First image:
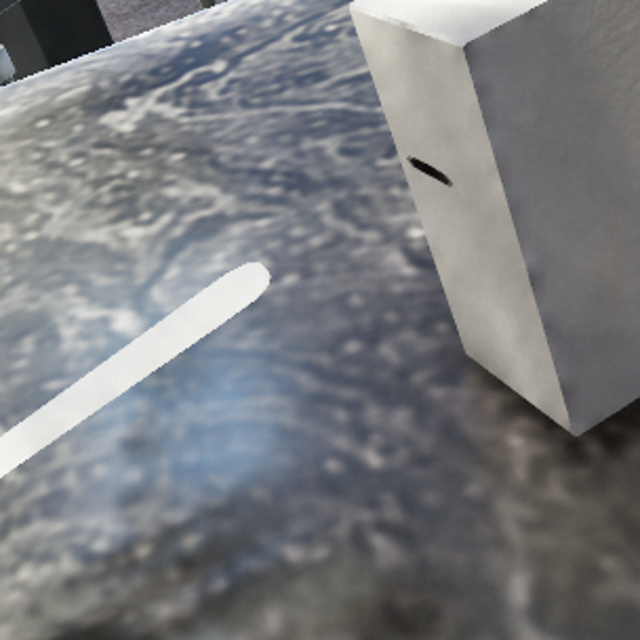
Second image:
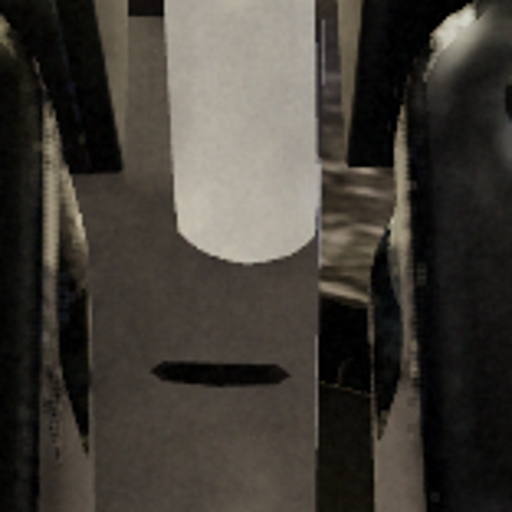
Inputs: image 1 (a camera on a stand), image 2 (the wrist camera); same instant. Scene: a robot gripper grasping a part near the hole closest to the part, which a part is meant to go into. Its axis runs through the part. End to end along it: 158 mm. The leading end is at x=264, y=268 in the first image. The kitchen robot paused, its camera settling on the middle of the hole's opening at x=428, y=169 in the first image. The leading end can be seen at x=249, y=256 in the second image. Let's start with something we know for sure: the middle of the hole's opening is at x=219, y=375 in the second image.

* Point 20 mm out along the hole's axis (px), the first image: x=326, y=225
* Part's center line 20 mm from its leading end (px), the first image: x=165, y=340
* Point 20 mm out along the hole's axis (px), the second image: x=209, y=324
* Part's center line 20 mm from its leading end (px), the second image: x=240, y=149
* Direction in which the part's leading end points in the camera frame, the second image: [0.06, 0.52, 0.85]
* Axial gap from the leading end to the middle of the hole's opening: 31.4 mm
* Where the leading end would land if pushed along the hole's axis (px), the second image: x=258, y=345
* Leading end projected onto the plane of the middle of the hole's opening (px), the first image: x=422, y=180
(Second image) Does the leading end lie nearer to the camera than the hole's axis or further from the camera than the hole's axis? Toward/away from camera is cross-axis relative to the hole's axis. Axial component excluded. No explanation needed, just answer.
Further
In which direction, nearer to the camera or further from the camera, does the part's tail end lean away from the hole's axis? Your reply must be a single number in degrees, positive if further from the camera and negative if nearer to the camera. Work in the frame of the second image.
7.7
